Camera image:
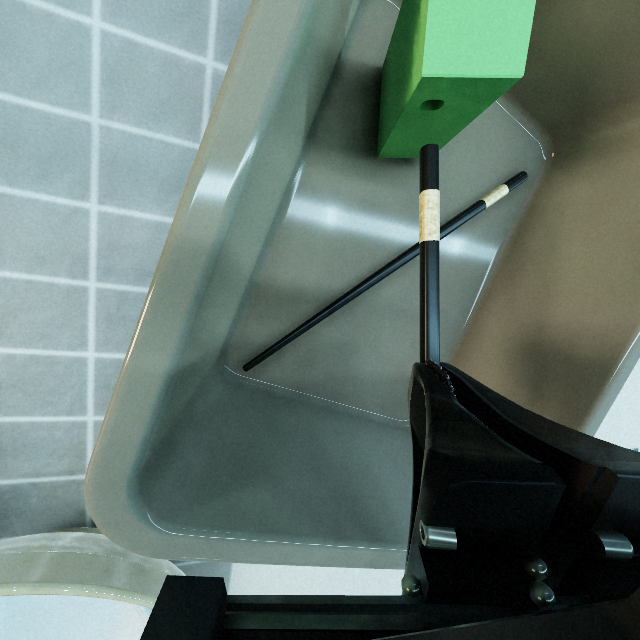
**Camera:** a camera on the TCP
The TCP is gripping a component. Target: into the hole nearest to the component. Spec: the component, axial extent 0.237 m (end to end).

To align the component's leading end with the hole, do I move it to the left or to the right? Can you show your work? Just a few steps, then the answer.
Leading end at (429, 147), hole at (431, 105)
Gap along the axis ≈ 13.4 mm
Pushed straight in, it lands at (432, 110)
Its miss has a component of 1.8 px to the right
Scale that way ≈ 2.71 px/mm
Offset = 1.8 / 2.71 = 0.7 mm
So: Left
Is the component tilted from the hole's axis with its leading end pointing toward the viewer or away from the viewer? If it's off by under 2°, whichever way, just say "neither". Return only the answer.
Away
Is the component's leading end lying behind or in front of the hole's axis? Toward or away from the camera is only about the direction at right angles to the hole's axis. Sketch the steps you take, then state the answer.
Leading end at (429, 147), hole at (431, 105)
Gap along the axis ≈ 13.4 mm
Pushed straight in, it lands at (432, 110)
Its miss has a component of 5.7 px away from the viewer
Scale that way ≈ 1.18 px/mm
Offset = 5.7 / 1.18 = 4.8 mm
So: Behind
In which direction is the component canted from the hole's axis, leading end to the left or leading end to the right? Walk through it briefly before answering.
Leading end at (429, 147)
50 mm back along its center line: (429, 268)
If it were straight, that would be at (416, 269)
The difference has a component of 11.9 px to the right
At about 2.43 px/mm, that's 11.9 / 2.43 = 4.9 mm
Its back end leans asin(4.9 / 50) = 6° that way, so its leading end points to the left
So: Left
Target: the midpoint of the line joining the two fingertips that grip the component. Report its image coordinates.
(426, 379)
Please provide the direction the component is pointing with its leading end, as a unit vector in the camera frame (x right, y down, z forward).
[0.00, -1.00, 0.00]
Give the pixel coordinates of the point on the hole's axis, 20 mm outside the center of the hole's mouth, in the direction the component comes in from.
(425, 162)
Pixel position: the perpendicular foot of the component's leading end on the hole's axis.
(427, 143)
